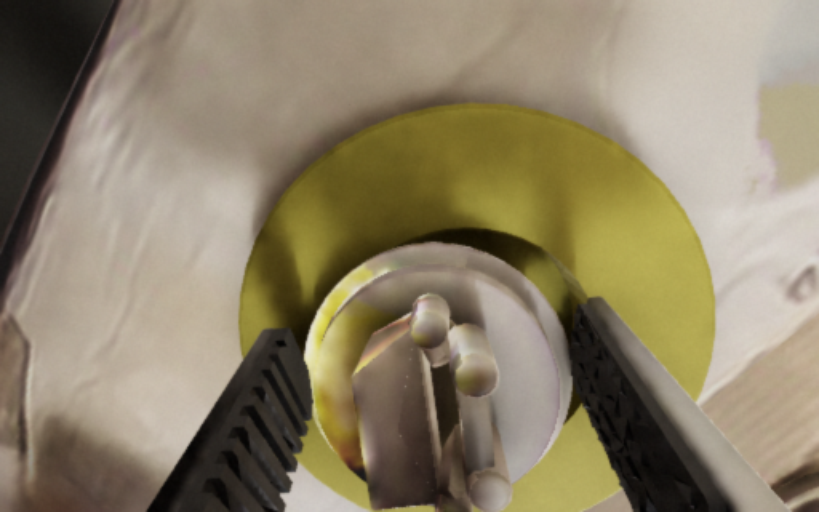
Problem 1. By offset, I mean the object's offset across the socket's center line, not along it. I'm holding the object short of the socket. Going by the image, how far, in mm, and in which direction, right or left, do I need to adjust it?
8 mm, right

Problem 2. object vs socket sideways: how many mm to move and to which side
8 mm, right

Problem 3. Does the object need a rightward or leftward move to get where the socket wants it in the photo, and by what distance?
Rightward, 8 mm

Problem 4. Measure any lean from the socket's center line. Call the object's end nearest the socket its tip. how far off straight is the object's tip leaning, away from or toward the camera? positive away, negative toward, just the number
+8.2°
